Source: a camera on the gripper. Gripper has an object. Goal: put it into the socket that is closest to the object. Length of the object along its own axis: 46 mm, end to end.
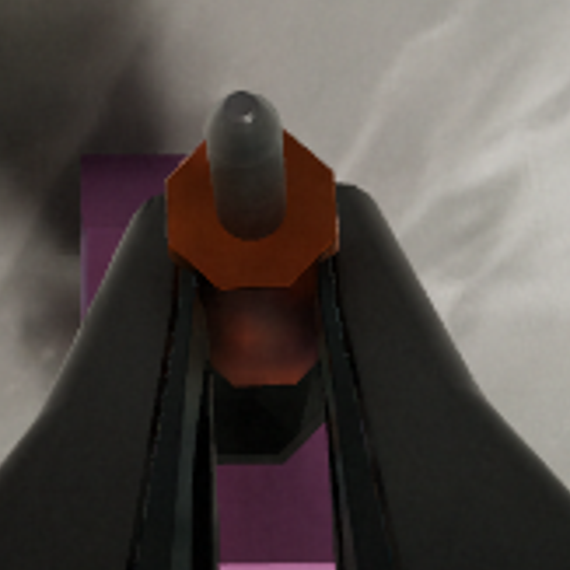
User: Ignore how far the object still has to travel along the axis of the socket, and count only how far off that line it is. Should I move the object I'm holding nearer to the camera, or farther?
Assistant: I should move it farther.
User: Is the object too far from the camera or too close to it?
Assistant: Too close to the camera, by 2.4 mm.
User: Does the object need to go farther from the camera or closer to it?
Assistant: Farther from the camera, by 2.4 mm.
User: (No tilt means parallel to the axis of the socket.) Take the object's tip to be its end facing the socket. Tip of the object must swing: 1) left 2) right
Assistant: 1
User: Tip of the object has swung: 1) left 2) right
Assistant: 2
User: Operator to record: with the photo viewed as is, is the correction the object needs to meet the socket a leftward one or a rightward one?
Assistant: Leftward
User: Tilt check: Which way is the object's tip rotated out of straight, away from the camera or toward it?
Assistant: The tip is rotated 8° away from the camera.
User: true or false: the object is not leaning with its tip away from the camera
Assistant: false
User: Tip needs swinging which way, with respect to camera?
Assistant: Toward the camera.
